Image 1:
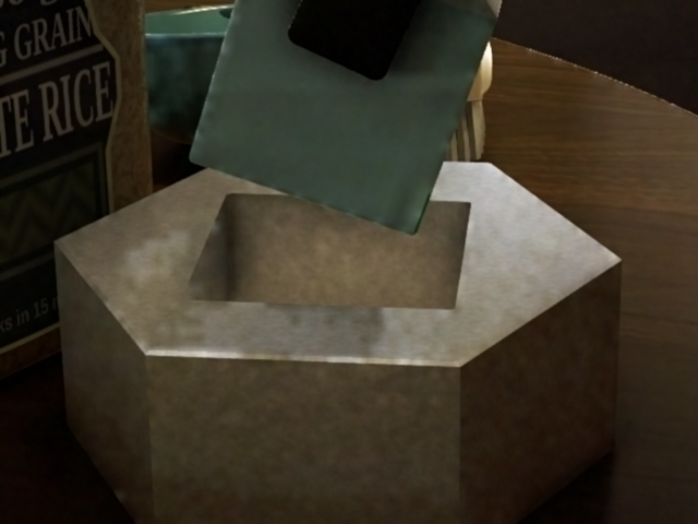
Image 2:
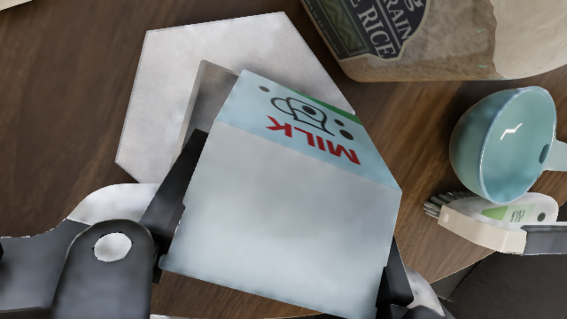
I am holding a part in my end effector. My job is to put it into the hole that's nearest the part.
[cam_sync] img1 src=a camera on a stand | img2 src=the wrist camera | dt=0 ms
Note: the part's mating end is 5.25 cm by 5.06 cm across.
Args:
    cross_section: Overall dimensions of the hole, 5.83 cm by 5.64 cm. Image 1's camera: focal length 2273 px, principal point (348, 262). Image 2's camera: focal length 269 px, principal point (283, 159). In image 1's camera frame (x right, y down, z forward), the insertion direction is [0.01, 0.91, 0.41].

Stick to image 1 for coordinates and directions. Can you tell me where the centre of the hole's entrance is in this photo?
(334, 247)
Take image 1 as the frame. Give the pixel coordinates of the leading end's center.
(318, 147)
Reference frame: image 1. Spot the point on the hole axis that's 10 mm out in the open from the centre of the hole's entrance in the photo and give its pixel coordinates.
(333, 205)
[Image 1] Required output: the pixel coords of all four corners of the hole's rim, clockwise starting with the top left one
(226, 193), (472, 200), (454, 309), (180, 300)
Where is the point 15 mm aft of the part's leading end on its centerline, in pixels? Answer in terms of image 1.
(338, 89)
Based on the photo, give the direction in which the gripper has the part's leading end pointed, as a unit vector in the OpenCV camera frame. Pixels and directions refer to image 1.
[-0.29, 0.82, 0.50]
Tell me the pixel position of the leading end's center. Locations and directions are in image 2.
(279, 142)
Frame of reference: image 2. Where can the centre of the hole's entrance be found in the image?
(242, 135)
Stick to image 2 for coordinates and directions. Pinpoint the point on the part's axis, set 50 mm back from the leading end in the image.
(276, 219)
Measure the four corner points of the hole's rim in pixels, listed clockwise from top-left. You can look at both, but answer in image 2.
(200, 58), (313, 101), (277, 199), (168, 170)
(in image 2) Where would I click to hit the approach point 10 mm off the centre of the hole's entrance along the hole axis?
(243, 139)
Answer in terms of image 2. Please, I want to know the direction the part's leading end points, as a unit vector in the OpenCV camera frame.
[0.01, -0.51, 0.86]
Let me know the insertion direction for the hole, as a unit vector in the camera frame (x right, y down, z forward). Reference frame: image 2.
[-0.19, -0.26, 0.95]
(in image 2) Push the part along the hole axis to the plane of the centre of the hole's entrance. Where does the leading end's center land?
(273, 136)
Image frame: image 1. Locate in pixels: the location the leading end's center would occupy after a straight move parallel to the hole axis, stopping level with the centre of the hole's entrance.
(320, 219)
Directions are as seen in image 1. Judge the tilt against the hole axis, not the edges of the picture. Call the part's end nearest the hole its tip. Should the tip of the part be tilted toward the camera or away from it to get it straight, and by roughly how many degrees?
Toward the camera, 8°
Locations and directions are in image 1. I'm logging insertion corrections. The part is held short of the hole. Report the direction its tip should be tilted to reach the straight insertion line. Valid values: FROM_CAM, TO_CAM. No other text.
TO_CAM
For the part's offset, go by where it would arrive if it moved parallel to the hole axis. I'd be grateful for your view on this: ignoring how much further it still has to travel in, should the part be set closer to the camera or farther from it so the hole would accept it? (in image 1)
closer
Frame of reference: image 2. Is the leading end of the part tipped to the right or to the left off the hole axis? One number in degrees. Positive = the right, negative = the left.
11
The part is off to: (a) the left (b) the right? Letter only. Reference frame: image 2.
b
